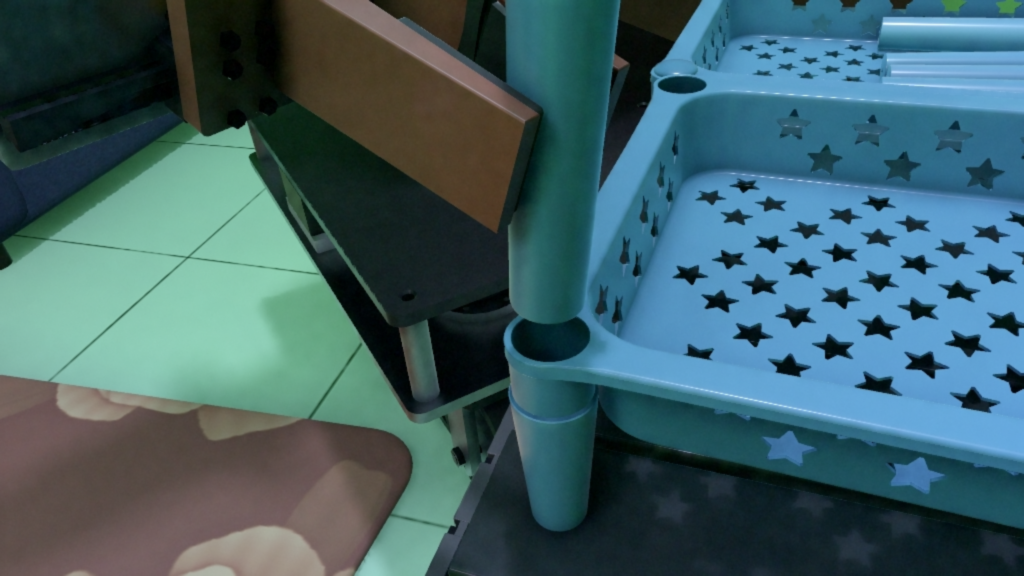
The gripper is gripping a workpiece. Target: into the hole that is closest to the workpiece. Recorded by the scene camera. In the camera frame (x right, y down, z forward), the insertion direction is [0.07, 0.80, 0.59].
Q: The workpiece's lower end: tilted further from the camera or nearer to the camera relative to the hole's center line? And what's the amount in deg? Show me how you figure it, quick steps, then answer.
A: If it were straight, the workpiece would be seen about 53° from end-on
It's seen about 49° from end-on
Its rear end leans 53 - 49 = 4° nearer to the camera, so its lower end points further from the camera
Answer: 4 degrees further
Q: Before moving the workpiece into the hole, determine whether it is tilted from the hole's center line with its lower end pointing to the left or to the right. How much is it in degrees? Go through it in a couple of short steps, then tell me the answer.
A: Lower end at (547, 301)
50 mm back along its center line: (557, 102)
If it were straight, that would be at (535, 96)
The difference has a component of 21.1 px to the right
At about 5.23 px/mm, that's 21.1 / 5.23 = 4.0 mm
Its rear end leans asin(4.0 / 50) = 5° that way, so its lower end points to the left
Answer: 5 degrees left
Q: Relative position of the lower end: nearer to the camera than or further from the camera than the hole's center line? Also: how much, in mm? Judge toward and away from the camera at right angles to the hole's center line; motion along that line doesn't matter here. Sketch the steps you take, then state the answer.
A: Lower end at (547, 301), hole at (550, 334)
Gap along the axis ≈ 12.8 mm
Pushed straight in, it lands at (549, 343)
Its miss has a component of 8.6 px nearer to the camera
Scale that way ≈ 2.65 px/mm
Offset = 8.6 / 2.65 = 3.2 mm
Answer: 3.2 mm nearer
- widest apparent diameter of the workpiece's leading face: 75 px
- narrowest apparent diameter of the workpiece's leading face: 49 px
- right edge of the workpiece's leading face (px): (585, 301)
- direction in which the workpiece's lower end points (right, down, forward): [-0.01, 0.77, 0.64]
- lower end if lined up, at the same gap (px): (548, 293)
